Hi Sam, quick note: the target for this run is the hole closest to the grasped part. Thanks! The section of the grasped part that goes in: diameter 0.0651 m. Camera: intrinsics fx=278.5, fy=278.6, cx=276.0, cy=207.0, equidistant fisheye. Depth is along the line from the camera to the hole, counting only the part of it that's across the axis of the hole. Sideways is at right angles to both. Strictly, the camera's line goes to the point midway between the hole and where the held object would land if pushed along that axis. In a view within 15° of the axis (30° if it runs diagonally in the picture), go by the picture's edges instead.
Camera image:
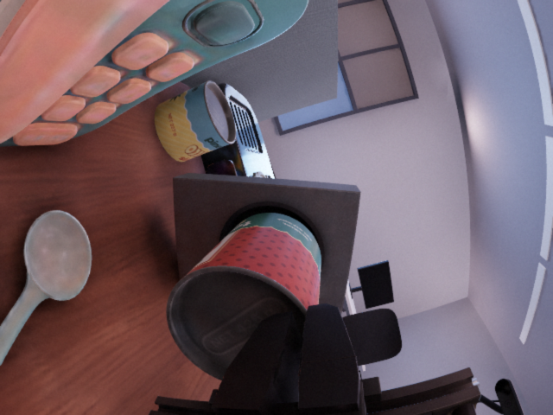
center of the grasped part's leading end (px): (272, 259)
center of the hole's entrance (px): (269, 254)
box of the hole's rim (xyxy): [222, 206, 319, 296]
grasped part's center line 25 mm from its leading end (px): (264, 276)
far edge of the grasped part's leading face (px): (255, 296)
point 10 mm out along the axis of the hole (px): (267, 260)
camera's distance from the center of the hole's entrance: 19.1 cm
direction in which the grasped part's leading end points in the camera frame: [0.17, -0.23, 0.96]
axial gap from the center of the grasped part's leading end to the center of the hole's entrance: 5.1 mm
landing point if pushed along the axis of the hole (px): (273, 256)
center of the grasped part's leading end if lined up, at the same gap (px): (268, 257)

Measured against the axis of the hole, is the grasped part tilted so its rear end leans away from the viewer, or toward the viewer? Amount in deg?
toward, 1°

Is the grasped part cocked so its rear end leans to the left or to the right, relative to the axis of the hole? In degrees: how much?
left, 1°
